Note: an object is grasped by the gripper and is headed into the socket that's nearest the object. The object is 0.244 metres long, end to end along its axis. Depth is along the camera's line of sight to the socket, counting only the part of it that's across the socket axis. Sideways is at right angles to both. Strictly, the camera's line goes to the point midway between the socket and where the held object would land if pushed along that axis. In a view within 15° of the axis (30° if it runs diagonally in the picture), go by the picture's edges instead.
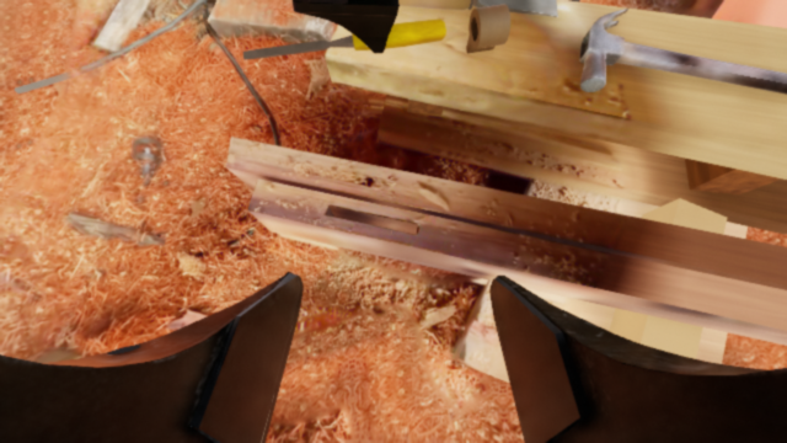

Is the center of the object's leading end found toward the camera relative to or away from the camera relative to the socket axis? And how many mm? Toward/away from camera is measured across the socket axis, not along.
Unclear from this view: somewhere between 20.0 mm toward and 1.0 mm toward. A closer look or another angle would help.
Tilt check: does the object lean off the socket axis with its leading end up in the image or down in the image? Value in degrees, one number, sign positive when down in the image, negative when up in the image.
1.0
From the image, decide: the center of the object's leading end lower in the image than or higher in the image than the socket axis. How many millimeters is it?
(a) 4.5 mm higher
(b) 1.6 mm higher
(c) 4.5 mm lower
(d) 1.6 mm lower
a
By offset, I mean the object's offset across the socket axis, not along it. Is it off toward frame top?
Yes
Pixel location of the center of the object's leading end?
(445, 29)
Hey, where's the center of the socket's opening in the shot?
(474, 29)
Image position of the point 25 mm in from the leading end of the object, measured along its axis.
(425, 32)
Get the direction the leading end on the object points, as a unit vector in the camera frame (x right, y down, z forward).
[0.99, -0.15, 0.04]
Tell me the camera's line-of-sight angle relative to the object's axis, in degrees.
75.8
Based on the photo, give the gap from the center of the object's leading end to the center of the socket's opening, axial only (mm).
38.1
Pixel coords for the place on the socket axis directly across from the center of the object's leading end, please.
(444, 33)
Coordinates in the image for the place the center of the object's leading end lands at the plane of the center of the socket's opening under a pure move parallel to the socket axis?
(475, 24)
